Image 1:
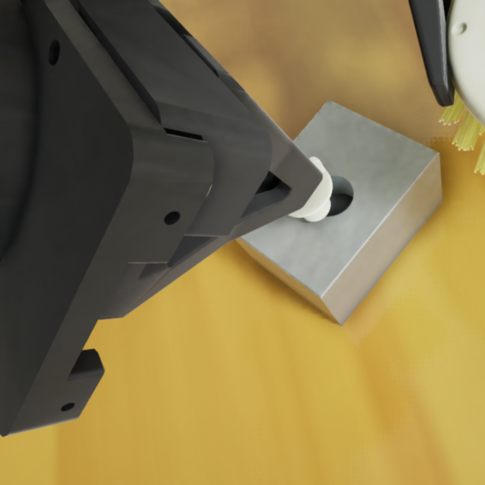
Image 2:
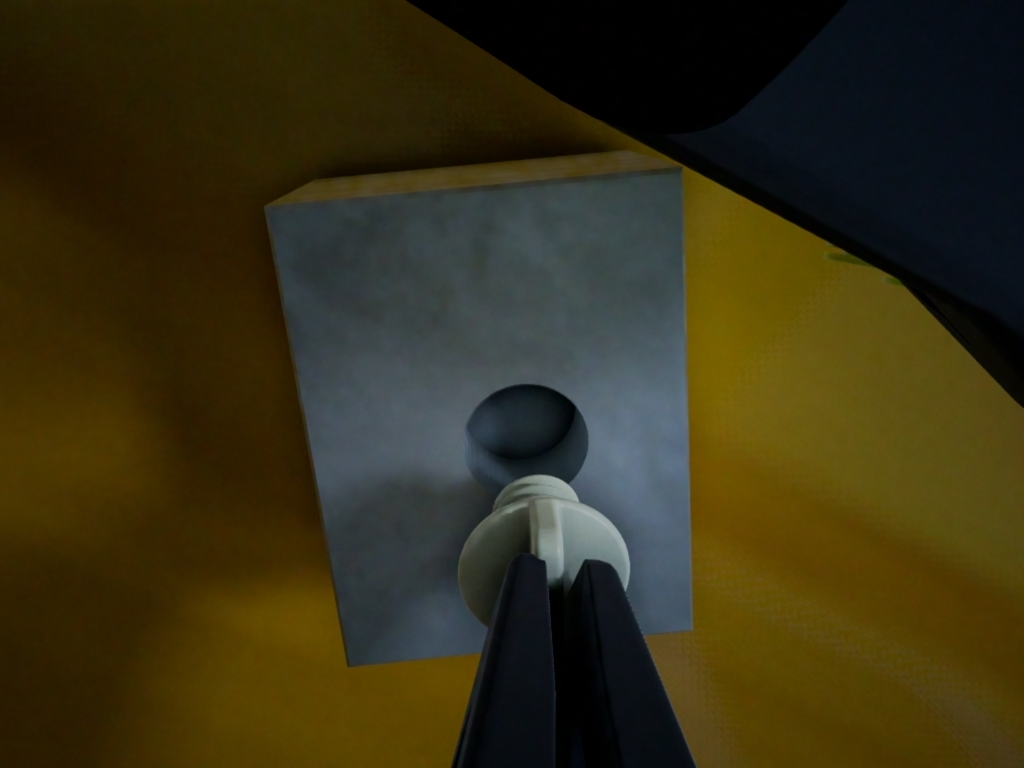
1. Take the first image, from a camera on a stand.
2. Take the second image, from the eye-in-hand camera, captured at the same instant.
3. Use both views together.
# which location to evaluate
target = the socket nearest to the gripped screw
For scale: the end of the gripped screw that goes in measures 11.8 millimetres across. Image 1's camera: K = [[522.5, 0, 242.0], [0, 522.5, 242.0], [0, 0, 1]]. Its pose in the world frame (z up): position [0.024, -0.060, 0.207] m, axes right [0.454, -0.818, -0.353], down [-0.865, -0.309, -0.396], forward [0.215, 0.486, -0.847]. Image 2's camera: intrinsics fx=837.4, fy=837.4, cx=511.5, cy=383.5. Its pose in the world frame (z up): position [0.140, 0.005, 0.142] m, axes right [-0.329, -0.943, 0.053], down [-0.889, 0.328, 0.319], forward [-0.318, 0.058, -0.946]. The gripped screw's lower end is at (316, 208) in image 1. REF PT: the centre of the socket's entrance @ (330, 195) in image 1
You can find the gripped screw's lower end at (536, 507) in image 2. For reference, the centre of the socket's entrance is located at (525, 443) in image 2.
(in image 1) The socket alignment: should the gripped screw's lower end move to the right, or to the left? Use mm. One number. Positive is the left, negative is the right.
-6.6

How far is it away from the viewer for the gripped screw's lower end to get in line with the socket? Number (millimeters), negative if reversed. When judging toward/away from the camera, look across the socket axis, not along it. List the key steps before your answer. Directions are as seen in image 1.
Image 1: leading end at (316, 208), socket at (330, 195)
Image 2: leading end at (536, 507), socket at (525, 443)
Let g be the gap along the axis, d the offset away from image 1's camera, and s the offset to the right in image 1
s ≈ -6.6 mm
In image 1 it looks -2.0 mm out along the axis: 0.52 g + 0.86 d + 0.03 s = -2.0
In image 2 it looks 8.6 mm out along the axis: 0.39 g - 0.5 d - 0.77 s = 8.6
Solving: g = 3.6 mm, d = -4.3 mm
Answer: 4.3

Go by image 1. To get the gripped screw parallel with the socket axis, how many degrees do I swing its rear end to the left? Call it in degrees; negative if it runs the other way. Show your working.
Leading end at (316, 208)
10 mm back along its center line: (308, 196)
If it were straight, that would be at (309, 195)
The difference has a component of 2.0 px to the left
At about 2.9 px/mm, that's 2.0 / 2.9 = 0.7 mm
Its rear end leans asin(0.7 / 10) = 4° that way, so its leading end points to the right
Answer: -4
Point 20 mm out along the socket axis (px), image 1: (318, 167)
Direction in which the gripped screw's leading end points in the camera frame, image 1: [0.41, 0.35, 0.84]
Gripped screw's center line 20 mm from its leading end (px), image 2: (549, 600)
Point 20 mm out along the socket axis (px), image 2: (537, 512)
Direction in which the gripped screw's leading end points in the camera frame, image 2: [-0.05, -0.39, 0.92]
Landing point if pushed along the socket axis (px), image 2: (534, 495)
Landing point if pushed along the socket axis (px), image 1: (318, 212)
